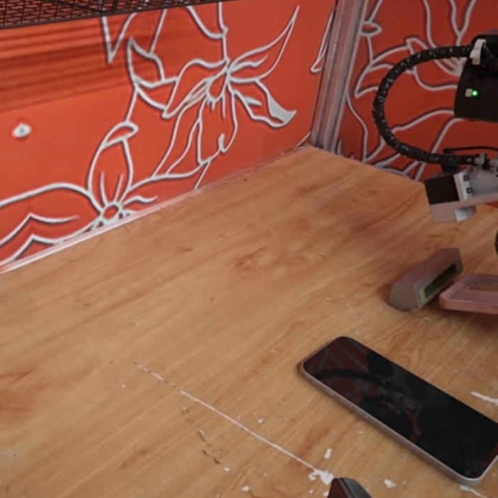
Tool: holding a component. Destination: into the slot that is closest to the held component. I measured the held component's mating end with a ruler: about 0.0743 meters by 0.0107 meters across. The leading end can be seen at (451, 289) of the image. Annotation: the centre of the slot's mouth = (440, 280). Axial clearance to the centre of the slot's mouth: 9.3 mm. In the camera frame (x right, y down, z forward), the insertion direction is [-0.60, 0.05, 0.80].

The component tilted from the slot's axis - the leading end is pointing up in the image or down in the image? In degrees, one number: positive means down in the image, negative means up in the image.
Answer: -5
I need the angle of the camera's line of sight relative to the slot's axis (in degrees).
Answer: 65°
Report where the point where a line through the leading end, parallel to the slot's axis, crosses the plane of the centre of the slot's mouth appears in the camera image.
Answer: (442, 289)
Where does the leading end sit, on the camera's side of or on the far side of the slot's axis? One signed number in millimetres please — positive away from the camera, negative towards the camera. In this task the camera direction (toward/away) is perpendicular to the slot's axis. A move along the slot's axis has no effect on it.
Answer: 1.5
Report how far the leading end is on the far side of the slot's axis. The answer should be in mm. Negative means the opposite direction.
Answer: 1.5
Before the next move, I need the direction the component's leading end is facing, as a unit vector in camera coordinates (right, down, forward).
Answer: [-0.61, -0.04, 0.79]
